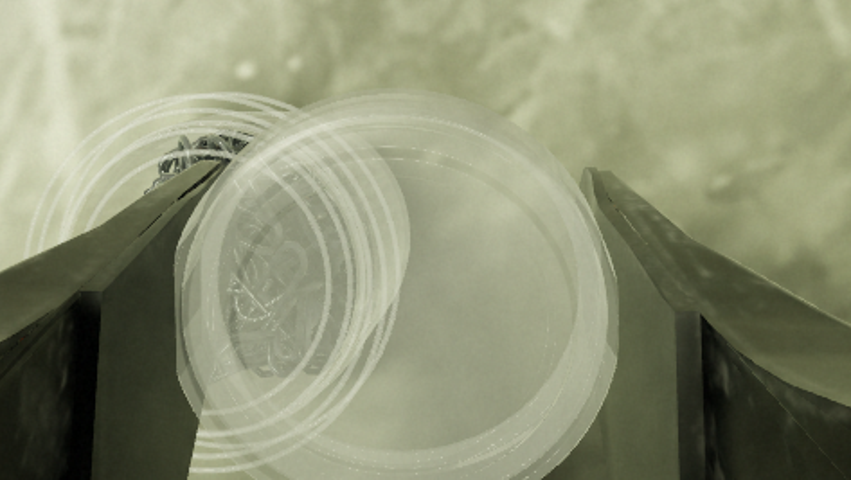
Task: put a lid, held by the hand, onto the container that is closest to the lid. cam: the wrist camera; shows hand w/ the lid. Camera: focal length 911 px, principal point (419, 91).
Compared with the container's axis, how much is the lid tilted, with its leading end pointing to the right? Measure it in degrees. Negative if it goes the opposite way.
-4

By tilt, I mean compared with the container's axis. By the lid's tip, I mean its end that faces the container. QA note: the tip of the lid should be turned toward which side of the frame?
Right

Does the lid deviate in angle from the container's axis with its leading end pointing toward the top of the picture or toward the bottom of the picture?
up

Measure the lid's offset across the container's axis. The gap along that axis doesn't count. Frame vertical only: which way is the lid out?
Toward the top

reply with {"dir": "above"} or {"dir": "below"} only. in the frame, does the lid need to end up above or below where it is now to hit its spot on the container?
{"dir": "below"}

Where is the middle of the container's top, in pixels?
(199, 283)

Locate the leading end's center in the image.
(397, 290)

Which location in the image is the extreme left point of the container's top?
(50, 279)

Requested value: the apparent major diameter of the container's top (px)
314

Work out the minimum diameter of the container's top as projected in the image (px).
296

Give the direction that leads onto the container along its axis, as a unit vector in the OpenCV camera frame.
[0.12, 0.01, 0.99]

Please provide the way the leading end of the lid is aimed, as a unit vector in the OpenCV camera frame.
[0.04, -0.22, 0.97]

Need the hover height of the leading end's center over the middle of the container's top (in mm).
9.8

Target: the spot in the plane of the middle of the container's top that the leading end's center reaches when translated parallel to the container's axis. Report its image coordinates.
(406, 276)
